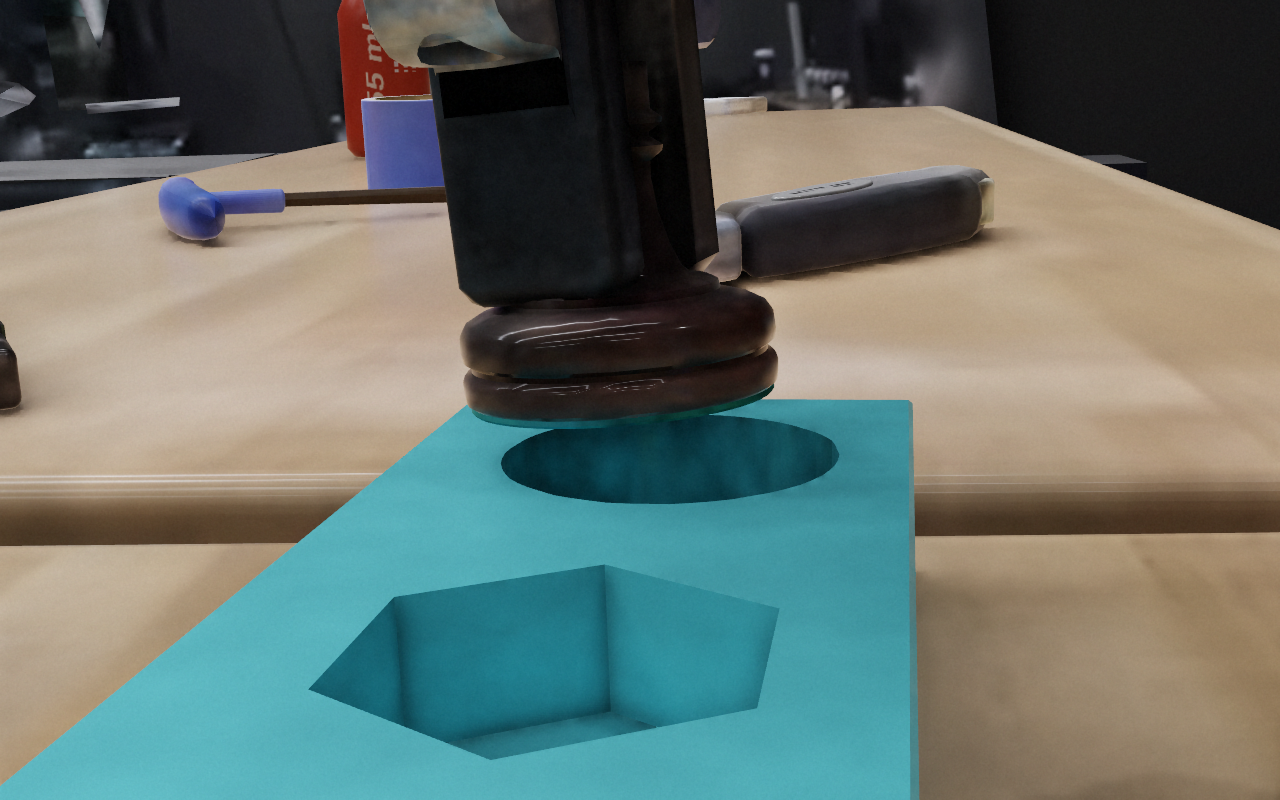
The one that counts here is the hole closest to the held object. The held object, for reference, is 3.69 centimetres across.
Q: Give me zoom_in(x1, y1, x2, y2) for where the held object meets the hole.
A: zoom_in(310, 10, 980, 680)
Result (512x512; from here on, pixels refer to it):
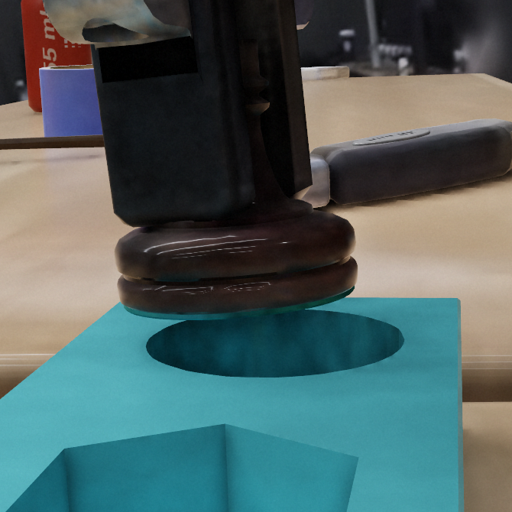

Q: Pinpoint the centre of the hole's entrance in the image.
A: (274, 339)

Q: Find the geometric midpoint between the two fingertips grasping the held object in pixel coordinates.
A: (218, 212)

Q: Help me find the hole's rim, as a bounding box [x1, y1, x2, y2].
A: [146, 309, 404, 377]

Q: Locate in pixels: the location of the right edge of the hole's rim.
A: (404, 335)

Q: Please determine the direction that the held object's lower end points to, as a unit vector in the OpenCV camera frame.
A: [0.08, 0.98, 0.18]

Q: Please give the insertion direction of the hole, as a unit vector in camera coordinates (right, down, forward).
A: [0.04, 0.97, 0.23]

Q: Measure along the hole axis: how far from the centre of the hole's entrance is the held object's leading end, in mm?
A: 6.8 mm

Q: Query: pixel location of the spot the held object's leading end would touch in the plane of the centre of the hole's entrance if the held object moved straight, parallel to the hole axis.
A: (241, 339)

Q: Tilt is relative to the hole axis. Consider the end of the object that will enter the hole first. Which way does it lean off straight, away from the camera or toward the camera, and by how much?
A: Toward the camera, 3°

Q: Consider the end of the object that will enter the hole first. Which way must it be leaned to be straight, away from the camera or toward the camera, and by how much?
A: Away from the camera, 3°

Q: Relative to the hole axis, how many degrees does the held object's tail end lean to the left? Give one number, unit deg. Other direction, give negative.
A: 3

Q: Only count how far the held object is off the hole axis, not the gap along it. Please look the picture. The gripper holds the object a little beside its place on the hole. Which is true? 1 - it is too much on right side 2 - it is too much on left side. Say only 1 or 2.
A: 2

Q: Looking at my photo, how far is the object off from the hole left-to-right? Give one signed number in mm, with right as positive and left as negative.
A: -5.1 mm
